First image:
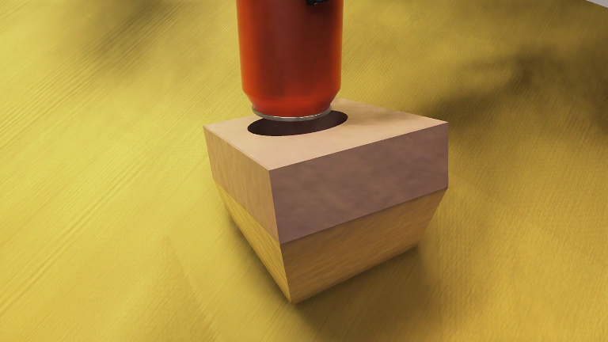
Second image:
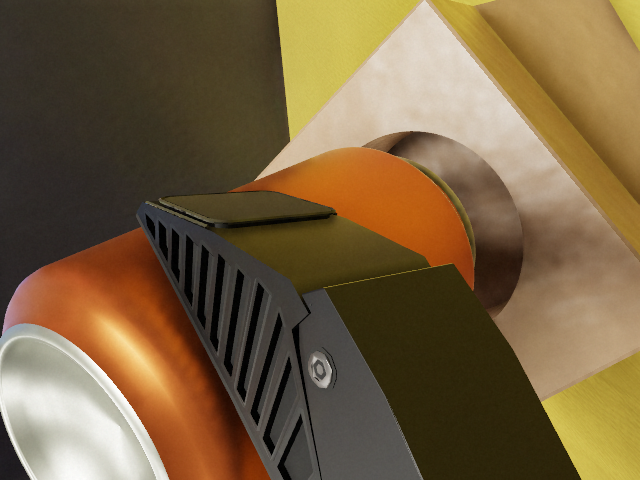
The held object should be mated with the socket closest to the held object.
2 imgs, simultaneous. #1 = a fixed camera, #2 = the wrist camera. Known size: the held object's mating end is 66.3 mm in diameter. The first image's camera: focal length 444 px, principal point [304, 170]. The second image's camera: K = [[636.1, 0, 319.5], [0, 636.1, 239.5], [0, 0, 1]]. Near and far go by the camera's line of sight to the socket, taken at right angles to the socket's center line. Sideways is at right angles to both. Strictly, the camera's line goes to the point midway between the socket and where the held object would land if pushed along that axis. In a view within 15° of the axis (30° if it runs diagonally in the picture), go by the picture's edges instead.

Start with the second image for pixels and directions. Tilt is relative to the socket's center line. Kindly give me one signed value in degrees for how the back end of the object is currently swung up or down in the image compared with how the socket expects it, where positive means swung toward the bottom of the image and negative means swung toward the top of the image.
+4°
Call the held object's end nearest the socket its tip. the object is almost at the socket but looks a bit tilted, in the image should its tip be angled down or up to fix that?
its tip should be angled down.
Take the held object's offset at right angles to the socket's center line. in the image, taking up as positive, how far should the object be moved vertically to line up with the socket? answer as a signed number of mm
-3.2 mm
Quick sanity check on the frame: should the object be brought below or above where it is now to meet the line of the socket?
Below
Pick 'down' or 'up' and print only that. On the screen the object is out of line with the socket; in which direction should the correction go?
down
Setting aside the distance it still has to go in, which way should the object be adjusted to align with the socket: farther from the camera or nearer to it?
Nearer
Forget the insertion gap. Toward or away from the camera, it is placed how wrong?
Too far away from the camera
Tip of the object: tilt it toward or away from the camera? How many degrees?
Away, 7°
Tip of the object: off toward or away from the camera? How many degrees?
Toward, 7°
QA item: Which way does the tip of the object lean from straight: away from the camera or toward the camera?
The tip leans 7° toward the camera.
